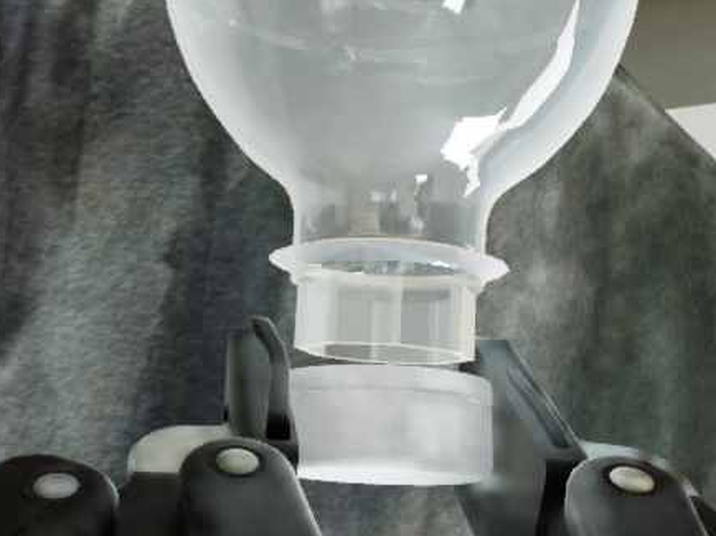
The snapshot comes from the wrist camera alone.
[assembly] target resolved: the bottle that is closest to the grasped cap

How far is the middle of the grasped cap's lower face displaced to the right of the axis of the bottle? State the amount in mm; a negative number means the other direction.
-0.4

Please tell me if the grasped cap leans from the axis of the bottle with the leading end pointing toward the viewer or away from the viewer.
away

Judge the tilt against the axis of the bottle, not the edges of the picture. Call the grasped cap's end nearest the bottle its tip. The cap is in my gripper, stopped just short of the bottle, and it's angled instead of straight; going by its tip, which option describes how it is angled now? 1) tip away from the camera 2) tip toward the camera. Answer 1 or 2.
1

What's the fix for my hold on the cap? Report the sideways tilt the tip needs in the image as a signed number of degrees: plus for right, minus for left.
2°

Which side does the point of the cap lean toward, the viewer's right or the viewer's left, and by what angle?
The viewer's left, 2°
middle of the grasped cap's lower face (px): (380, 382)
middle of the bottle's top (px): (384, 354)
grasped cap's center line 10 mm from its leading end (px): (379, 459)
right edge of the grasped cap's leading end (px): (491, 385)
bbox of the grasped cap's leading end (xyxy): [271, 363, 491, 397]
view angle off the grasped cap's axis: 81°
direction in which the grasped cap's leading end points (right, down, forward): [0.05, -0.96, 0.29]
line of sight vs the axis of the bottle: 83°
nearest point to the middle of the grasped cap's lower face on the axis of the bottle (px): (383, 381)
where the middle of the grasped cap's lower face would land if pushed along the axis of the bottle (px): (381, 355)
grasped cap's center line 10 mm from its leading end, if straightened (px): (376, 459)
